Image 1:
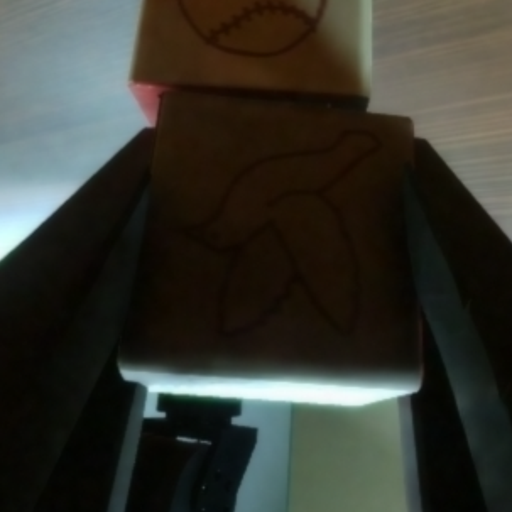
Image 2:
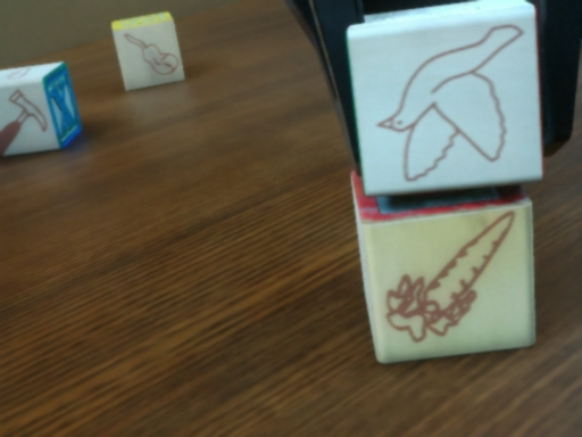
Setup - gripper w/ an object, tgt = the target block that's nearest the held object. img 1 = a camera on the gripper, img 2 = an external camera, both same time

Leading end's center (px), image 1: [274, 141]
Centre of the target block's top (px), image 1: [252, 124]
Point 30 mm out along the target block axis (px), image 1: [231, 373]
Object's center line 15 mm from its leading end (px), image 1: [266, 257]
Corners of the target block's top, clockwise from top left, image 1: [121, 83], [373, 97], [354, 156], [159, 145]
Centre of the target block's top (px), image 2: [433, 183]
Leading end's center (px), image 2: [449, 170]
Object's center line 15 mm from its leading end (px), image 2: [443, 91]
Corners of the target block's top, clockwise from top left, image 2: [349, 168], [495, 148], [535, 202], [360, 225]
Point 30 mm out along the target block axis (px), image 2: [421, 25]
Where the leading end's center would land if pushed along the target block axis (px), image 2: [450, 181]
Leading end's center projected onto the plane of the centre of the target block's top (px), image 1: [275, 125]

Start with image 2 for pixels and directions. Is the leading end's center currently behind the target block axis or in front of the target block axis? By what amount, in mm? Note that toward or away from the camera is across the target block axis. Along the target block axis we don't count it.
1 mm behind

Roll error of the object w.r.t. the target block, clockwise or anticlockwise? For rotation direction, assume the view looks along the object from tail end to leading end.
Clockwise

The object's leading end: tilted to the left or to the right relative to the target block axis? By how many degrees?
1 deg right

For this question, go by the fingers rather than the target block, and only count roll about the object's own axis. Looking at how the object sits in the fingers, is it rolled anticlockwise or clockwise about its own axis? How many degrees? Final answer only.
7 deg clockwise

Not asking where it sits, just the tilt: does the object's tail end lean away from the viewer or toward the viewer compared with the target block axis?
Away

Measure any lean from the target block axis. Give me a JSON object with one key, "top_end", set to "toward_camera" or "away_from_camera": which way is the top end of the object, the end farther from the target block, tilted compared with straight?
{"top_end": "away_from_camera"}

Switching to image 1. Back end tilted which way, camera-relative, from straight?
Toward the camera.

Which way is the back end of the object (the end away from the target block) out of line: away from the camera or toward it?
Toward it
